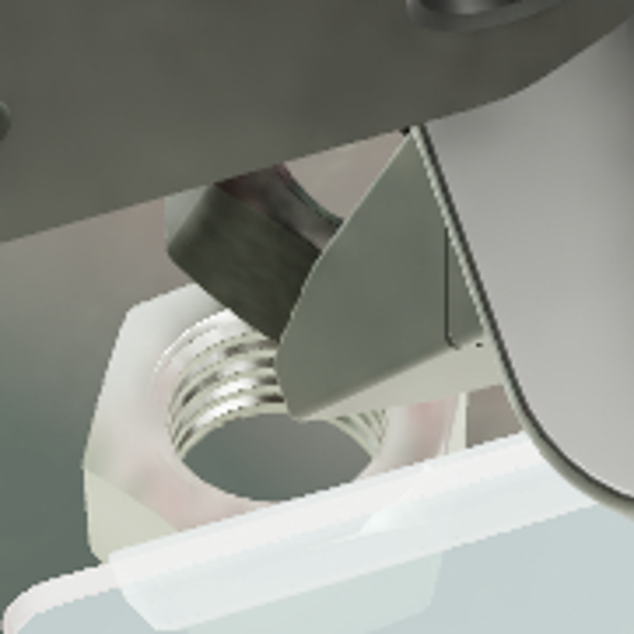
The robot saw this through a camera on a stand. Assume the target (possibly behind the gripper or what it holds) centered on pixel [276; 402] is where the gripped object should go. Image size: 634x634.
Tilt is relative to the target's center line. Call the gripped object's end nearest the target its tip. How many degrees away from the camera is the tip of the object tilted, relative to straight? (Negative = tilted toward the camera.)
11°
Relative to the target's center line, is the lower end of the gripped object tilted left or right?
Left
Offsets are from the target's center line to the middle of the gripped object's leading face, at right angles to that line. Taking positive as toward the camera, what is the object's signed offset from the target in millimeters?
-1.7 mm
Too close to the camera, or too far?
Too far.
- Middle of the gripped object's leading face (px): (323, 208)
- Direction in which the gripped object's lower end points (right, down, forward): [-0.29, 0.44, 0.85]
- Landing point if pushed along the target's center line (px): (324, 381)
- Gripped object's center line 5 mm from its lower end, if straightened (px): (323, 156)
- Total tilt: 22°
